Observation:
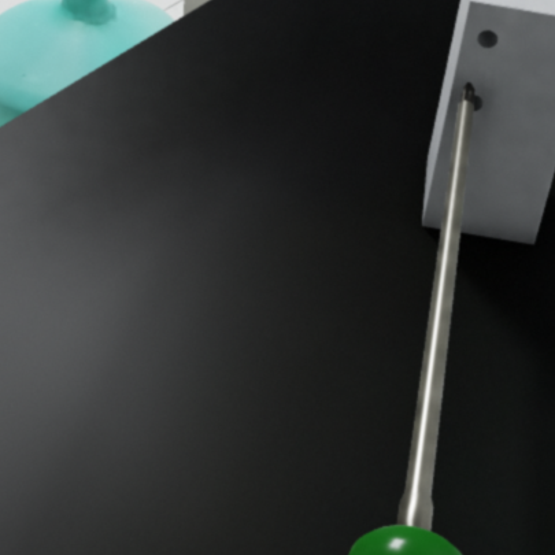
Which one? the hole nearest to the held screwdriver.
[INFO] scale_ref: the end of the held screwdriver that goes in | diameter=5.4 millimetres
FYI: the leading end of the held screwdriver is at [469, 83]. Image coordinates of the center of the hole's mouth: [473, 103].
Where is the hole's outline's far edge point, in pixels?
[472, 111]

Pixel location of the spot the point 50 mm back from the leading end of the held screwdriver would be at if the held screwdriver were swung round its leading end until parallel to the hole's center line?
[466, 188]

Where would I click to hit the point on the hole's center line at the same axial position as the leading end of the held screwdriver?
[473, 104]

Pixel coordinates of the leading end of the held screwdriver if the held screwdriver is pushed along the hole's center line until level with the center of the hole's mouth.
[469, 81]

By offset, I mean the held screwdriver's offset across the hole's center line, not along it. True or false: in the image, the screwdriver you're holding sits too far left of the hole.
True

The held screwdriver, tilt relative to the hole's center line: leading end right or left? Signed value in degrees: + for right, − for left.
3.5

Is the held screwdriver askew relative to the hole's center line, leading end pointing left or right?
Right

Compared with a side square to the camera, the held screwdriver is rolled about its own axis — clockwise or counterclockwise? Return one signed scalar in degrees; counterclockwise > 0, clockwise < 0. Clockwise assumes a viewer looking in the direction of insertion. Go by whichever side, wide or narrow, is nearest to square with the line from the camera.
-9.5

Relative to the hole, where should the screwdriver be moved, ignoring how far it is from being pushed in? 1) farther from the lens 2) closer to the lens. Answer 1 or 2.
1

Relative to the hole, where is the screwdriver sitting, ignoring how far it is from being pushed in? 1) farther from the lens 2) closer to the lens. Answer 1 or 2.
2

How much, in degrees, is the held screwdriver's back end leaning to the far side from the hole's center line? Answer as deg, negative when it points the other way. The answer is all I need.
-0.5
